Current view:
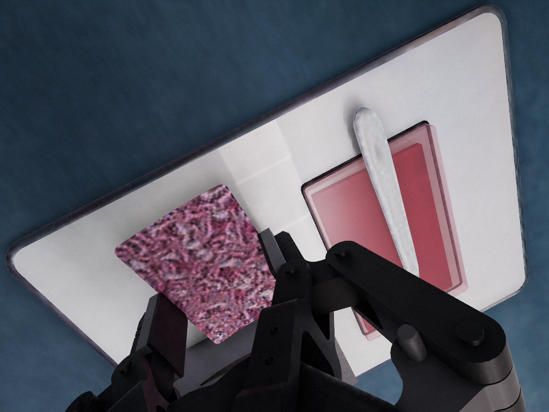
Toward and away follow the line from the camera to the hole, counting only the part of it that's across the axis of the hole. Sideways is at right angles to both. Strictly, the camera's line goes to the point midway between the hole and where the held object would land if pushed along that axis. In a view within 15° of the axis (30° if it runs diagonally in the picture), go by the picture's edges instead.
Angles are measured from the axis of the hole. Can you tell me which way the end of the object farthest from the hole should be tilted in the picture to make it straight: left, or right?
Right
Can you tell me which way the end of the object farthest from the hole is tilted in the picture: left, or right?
Left
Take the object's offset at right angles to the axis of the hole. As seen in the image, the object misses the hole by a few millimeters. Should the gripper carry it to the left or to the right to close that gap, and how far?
To the left, 18.9 mm
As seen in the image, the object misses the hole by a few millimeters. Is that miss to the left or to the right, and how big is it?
To the right, 18.9 mm
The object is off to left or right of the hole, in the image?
Right
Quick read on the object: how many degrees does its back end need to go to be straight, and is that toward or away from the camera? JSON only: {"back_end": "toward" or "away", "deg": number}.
{"back_end": "away", "deg": 6.2}
